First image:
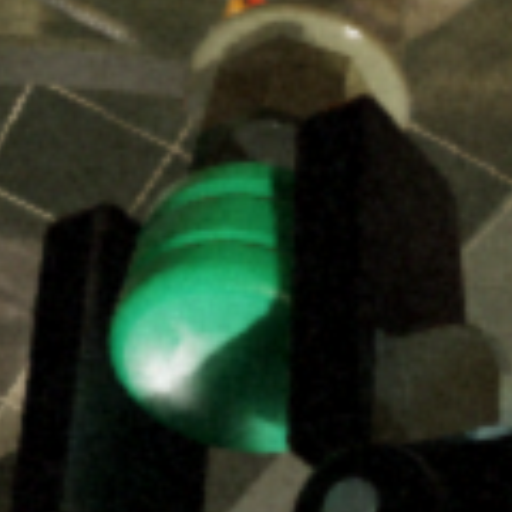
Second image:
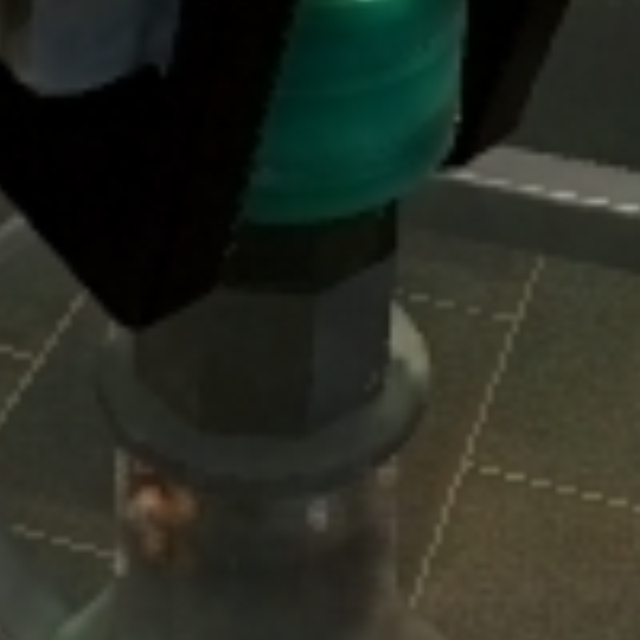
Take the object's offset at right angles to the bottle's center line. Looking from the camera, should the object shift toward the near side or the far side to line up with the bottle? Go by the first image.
Near side

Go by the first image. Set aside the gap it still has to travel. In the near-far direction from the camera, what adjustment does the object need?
Move it nearer the camera.
